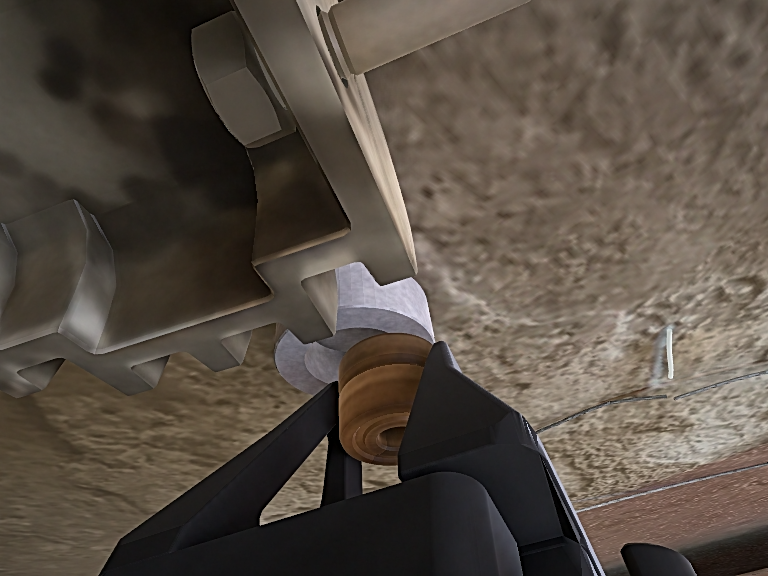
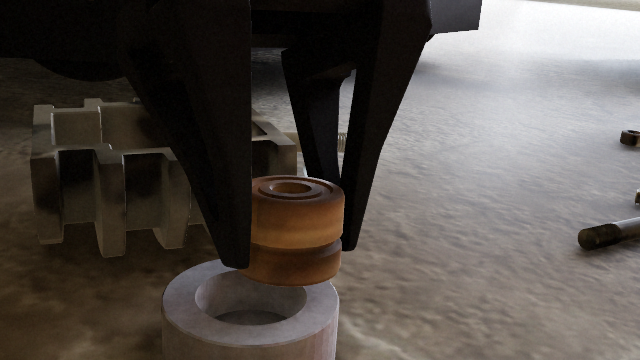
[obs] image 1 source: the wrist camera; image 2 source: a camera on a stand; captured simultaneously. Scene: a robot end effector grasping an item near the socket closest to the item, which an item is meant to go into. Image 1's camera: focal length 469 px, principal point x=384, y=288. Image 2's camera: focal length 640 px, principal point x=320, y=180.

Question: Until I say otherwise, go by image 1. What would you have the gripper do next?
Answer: Tilt the item's rear end 5° away from the viewer, pivoting on its leading end. Move the item 11 mm to the left and 5 mm away from the viewer. Then push it straight in.
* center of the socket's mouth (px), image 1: x=356, y=359
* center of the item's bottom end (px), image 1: x=390, y=365
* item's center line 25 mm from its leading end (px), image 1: x=398, y=435
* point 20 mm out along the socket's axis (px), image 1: x=359, y=412
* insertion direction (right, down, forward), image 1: [-0.09, -0.72, 0.68]
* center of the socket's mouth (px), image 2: x=251, y=294
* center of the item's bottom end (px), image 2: x=287, y=267
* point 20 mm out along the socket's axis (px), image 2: x=253, y=236
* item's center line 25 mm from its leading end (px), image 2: x=290, y=191
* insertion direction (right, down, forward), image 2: [-0.06, 0.94, 0.33]
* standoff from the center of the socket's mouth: 7 mm
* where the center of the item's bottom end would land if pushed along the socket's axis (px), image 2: x=286, y=287
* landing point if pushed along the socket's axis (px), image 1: x=388, y=347
